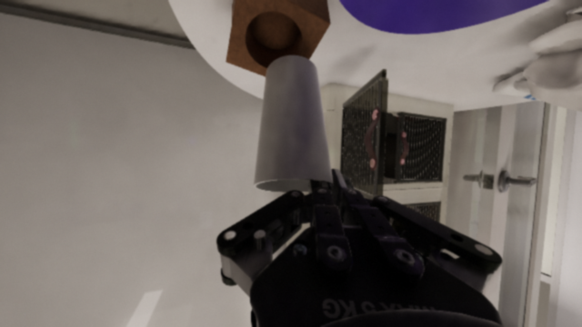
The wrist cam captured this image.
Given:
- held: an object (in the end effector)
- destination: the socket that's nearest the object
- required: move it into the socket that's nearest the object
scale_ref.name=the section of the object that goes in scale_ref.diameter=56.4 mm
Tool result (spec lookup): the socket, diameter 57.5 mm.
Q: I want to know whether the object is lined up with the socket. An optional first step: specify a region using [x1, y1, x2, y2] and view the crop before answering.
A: [80, 0, 390, 310]
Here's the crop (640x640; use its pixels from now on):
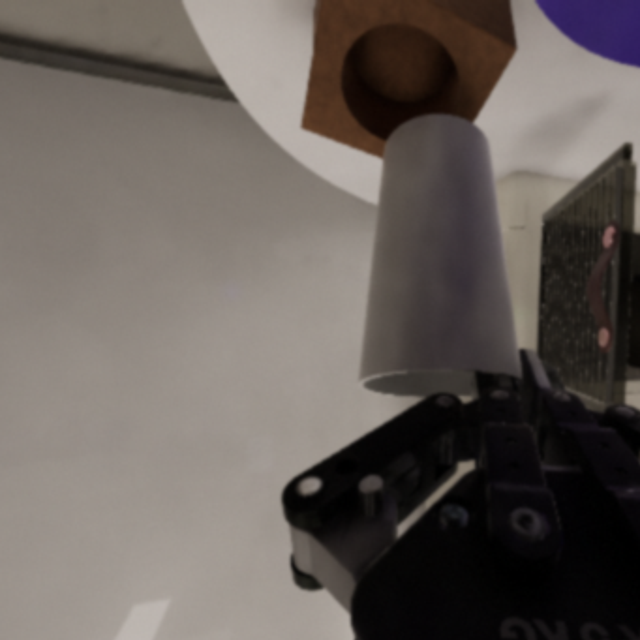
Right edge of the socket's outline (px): [459, 96]

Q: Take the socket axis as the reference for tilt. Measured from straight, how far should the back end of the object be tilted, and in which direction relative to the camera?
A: 8.5°, toward the camera

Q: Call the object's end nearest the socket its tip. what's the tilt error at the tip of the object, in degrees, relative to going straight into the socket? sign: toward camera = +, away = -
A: +8.5°
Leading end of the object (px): [437, 158]
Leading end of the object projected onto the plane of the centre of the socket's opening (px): [437, 119]
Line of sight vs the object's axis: 48.2°

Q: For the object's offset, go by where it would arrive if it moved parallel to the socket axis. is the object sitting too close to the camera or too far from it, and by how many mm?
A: too far from the camera, 12.8 mm

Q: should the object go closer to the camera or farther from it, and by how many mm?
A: closer to the camera, 12.8 mm
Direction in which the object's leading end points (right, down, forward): [-0.01, -0.96, 0.29]
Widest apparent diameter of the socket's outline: 124 px
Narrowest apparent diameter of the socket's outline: 114 px
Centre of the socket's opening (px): [401, 92]
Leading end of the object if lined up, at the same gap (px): [398, 132]

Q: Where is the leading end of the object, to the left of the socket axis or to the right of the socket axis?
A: Right

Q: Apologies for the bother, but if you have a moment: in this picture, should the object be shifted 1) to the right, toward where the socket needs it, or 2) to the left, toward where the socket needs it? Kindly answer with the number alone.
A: 2

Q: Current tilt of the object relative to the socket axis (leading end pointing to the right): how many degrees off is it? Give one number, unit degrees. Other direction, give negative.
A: -1.3
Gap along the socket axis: 29.3 mm
